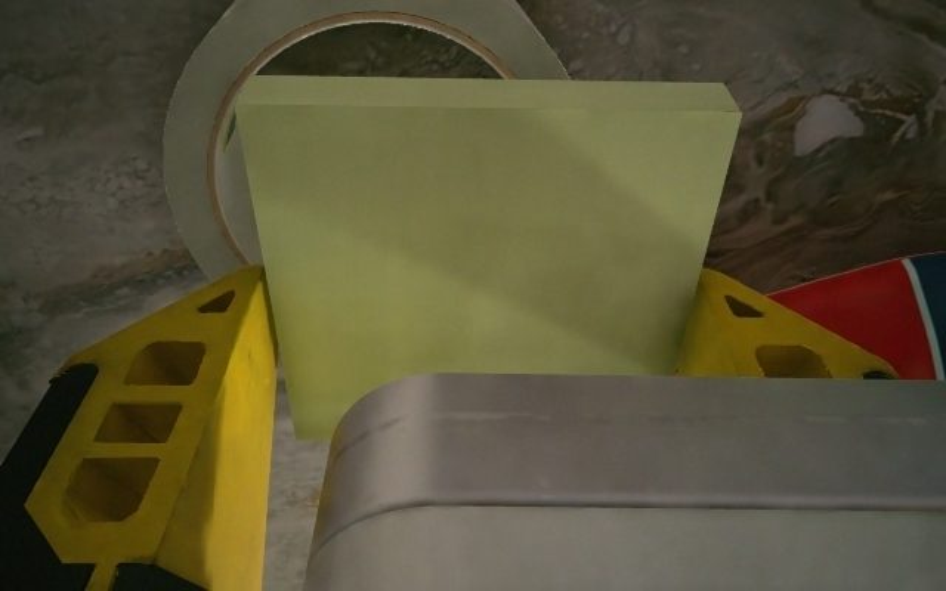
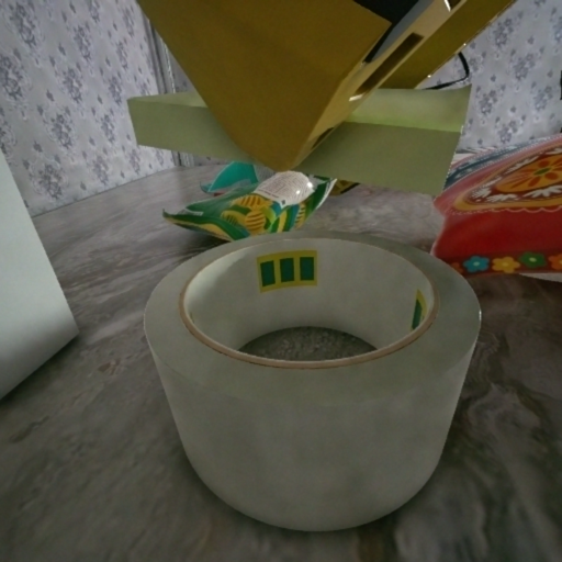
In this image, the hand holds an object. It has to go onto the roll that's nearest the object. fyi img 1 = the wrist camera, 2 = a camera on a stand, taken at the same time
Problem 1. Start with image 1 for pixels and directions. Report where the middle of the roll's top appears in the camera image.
(383, 188)

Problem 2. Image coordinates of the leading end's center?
(481, 265)

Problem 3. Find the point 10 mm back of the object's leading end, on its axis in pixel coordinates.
(482, 298)

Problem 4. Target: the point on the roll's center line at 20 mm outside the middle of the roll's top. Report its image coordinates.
(383, 226)

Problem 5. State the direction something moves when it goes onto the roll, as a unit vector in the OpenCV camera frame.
[-0.10, -0.52, 0.85]

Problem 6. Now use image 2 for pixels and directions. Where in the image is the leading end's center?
(320, 136)

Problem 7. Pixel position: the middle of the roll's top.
(304, 279)

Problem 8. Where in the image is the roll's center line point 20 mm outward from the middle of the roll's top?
(302, 219)

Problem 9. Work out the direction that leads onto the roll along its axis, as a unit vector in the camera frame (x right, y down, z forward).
[0.06, 0.88, 0.47]

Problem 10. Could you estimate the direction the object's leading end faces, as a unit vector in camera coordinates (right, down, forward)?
[-0.02, 0.81, 0.59]

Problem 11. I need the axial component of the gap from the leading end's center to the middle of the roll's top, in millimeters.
41.1 mm

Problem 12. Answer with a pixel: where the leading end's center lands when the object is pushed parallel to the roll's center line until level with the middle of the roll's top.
(320, 256)

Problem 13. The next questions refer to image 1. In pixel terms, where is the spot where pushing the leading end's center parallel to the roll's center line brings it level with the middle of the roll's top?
(462, 180)

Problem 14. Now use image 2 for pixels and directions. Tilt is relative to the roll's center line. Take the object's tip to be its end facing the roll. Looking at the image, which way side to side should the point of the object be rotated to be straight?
Right

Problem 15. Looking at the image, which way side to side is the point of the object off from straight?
Left

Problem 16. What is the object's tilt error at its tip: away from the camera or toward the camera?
The tip is off by 8° away from the camera.

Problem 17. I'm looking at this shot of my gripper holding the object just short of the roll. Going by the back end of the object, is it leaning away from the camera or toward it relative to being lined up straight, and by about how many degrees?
Toward the camera, 8°

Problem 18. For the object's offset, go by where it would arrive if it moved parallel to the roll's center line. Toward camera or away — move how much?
17.8 mm toward the camera.

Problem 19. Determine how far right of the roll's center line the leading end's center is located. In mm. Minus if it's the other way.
5.7

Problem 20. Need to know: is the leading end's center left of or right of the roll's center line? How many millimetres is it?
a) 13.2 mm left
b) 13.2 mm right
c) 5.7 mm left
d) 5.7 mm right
d
